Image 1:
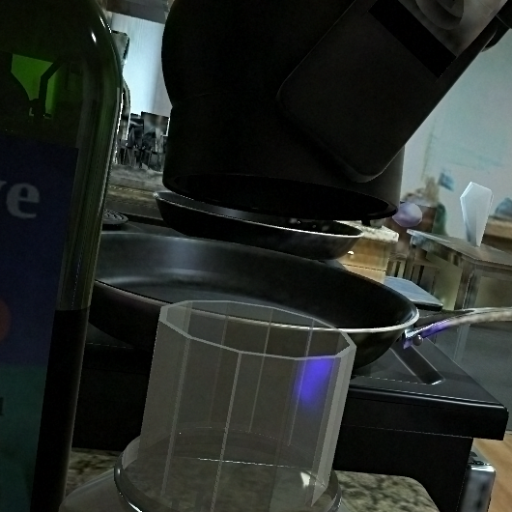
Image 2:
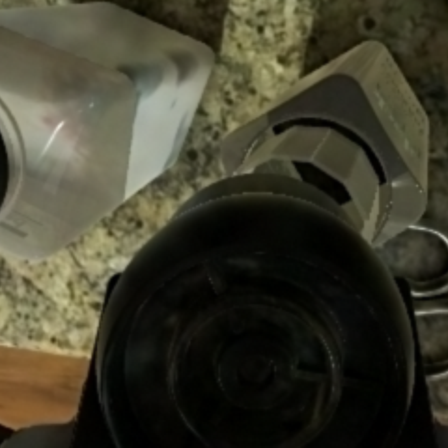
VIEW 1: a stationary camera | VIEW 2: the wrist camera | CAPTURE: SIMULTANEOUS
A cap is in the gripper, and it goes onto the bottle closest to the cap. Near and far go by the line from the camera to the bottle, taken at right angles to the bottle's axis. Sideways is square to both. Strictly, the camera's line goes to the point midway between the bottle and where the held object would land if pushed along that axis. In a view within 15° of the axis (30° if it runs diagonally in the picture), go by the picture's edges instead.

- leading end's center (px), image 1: (282, 201)
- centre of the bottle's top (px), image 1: (258, 326)
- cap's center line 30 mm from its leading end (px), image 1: (297, 56)
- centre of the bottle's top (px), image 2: (289, 231)
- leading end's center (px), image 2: (260, 278)
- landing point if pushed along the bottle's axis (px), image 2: (288, 231)
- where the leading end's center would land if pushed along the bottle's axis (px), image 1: (259, 327)
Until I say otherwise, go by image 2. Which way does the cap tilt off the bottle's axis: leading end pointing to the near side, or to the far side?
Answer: far side
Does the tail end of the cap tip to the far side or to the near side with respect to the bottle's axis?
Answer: near side
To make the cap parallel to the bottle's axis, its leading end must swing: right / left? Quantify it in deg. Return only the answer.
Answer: right, 11.1°
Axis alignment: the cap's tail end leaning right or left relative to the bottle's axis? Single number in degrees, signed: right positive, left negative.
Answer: 11.1
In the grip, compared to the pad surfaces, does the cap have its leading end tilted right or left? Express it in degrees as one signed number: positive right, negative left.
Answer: 1.2
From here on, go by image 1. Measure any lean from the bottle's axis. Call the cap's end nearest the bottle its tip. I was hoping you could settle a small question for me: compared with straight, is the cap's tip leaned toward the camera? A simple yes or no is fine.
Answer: Yes
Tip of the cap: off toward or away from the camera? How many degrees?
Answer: Toward, 13.2°
